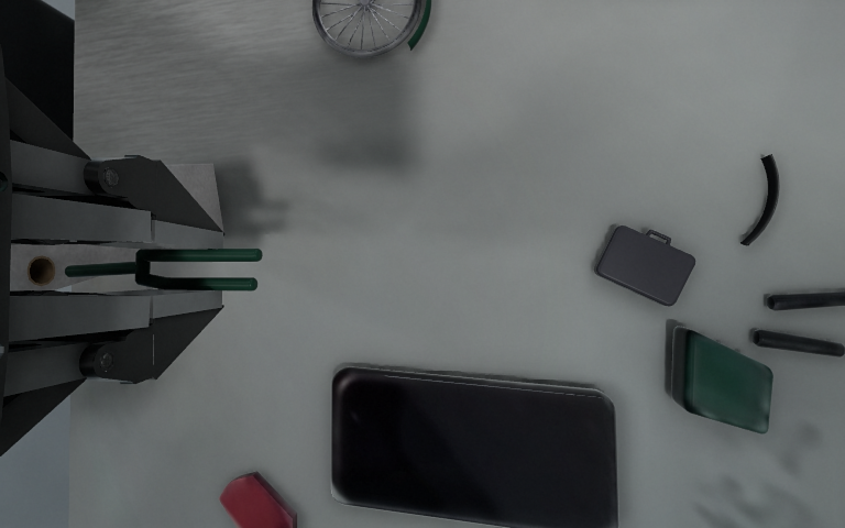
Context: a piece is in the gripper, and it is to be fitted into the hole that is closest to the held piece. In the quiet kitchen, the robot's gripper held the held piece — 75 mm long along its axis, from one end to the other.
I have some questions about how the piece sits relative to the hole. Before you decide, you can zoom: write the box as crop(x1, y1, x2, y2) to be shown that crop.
crop(10, 200, 160, 350)
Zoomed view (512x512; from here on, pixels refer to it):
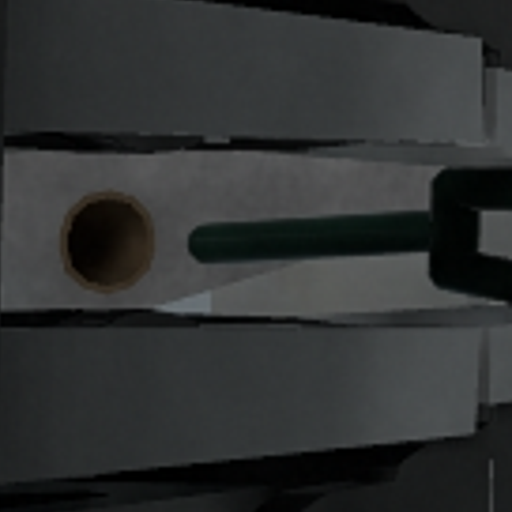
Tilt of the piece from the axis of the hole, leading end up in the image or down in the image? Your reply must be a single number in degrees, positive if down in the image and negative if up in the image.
0
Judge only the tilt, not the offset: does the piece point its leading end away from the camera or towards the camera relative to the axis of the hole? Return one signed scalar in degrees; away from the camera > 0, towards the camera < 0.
1
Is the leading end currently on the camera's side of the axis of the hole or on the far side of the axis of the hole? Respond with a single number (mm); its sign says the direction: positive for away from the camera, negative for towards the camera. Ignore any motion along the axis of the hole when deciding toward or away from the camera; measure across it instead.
-1.6
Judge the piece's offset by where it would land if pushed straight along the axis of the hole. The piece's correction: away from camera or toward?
Away from the camera.
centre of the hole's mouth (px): (108, 241)
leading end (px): (201, 243)
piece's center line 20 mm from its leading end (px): (365, 242)
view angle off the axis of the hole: 41 degrees
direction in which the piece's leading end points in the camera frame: [-0.99, 0.01, 0.16]
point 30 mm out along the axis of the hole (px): (354, 238)
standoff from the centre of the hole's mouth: 13.1 mm
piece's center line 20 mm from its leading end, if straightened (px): (368, 241)
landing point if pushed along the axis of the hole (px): (94, 245)
